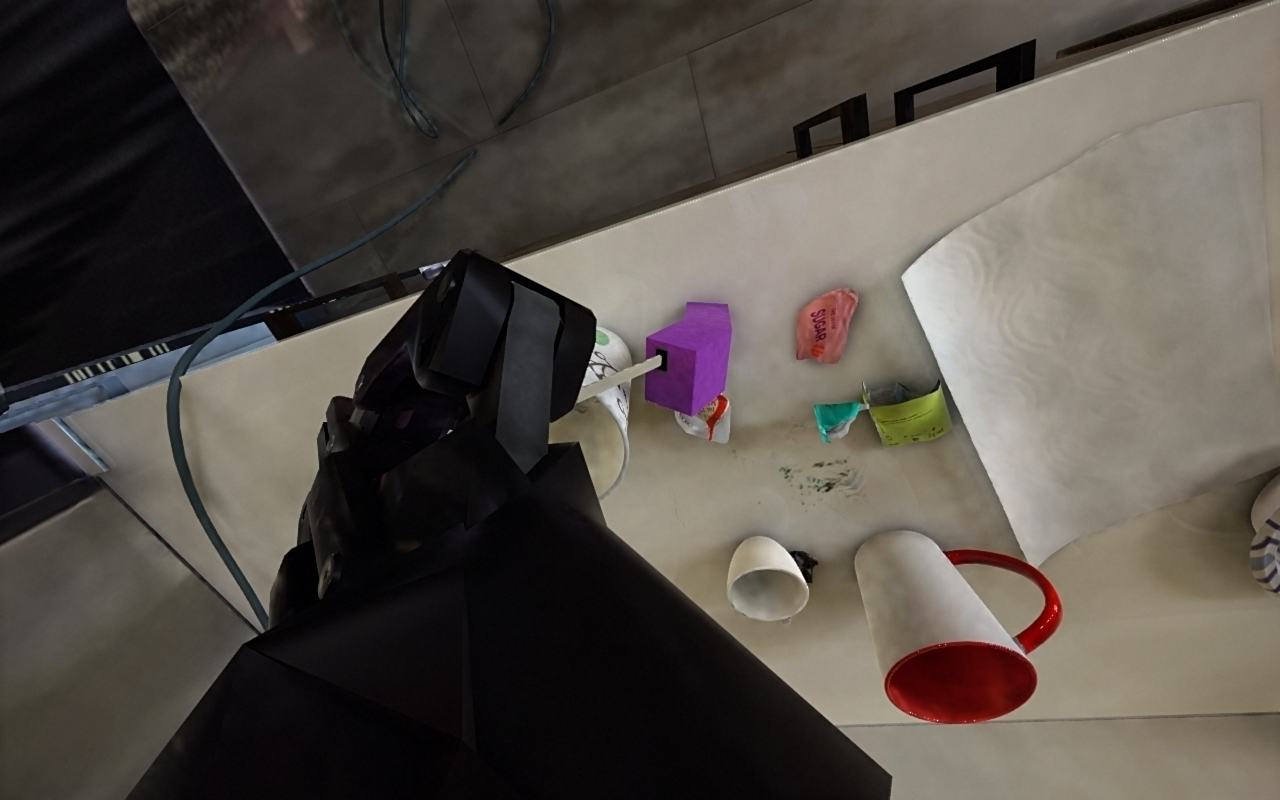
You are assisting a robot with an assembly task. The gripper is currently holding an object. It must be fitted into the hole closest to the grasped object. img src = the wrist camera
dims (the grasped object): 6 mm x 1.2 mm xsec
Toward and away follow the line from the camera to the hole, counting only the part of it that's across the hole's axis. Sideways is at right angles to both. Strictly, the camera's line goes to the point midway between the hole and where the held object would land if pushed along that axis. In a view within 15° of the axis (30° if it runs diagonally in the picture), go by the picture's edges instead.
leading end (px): [660, 360]
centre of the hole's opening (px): [661, 360]
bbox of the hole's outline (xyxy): [655, 348, 667, 371]
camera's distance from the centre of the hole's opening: 24.0 cm
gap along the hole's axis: 6 mm
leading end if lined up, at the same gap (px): [655, 363]
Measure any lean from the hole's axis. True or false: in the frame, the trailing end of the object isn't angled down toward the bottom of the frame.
True
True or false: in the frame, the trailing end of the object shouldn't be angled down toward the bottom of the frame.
False
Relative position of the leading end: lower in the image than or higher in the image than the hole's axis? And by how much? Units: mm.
0 mm
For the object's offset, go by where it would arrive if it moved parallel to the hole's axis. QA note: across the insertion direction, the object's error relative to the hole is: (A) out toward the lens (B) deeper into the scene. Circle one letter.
A
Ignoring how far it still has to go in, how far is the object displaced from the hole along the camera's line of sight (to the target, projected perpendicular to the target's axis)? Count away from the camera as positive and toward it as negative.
-5 mm
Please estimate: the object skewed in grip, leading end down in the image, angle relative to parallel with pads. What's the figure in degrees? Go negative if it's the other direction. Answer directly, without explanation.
-28
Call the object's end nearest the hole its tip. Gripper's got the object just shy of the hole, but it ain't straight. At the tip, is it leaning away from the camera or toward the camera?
Away
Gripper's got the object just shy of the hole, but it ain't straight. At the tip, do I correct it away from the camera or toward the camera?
Toward
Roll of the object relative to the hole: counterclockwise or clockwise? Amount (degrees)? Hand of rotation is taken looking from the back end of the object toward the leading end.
Can't tell exactly from this view: probably between 16° clockwise and 12° counterclockwise. A closer look or another angle would help.
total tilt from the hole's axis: 4°
